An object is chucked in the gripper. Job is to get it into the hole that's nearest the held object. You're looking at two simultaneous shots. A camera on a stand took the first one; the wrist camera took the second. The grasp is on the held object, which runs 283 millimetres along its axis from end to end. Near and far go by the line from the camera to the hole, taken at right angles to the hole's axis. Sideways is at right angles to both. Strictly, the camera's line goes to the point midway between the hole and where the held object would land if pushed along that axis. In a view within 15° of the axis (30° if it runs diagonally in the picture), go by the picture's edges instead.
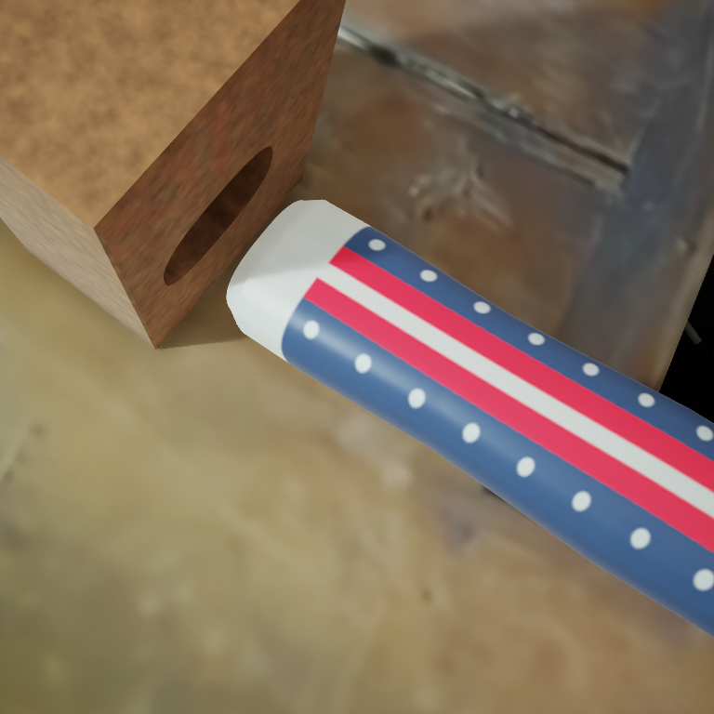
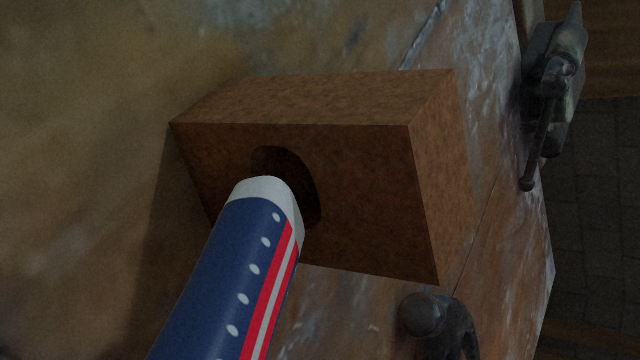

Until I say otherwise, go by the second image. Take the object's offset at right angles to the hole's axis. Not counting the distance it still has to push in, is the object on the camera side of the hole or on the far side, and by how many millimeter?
On the camera side, 3.5 mm.

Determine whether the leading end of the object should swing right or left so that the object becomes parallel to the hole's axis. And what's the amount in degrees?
Right, 13°

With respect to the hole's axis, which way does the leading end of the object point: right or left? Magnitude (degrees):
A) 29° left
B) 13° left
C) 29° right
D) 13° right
B

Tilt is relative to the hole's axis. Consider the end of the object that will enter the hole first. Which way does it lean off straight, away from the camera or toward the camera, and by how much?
Away from the camera, 16°
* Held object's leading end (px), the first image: x=266, y=255
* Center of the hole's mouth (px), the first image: x=219, y=217
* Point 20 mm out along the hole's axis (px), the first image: x=296, y=277
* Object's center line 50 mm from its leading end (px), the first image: x=475, y=387
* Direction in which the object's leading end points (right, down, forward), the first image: [-0.80, -0.52, 0.31]
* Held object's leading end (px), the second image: x=272, y=207
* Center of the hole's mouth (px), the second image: x=285, y=188
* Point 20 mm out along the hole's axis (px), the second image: x=253, y=221
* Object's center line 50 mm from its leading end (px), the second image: x=228, y=314
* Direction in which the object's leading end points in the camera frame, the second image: [0.17, -0.53, 0.83]
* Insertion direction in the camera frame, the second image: [0.49, -0.54, 0.69]
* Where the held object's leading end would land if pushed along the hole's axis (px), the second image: x=292, y=186
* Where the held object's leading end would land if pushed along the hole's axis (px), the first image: x=215, y=215
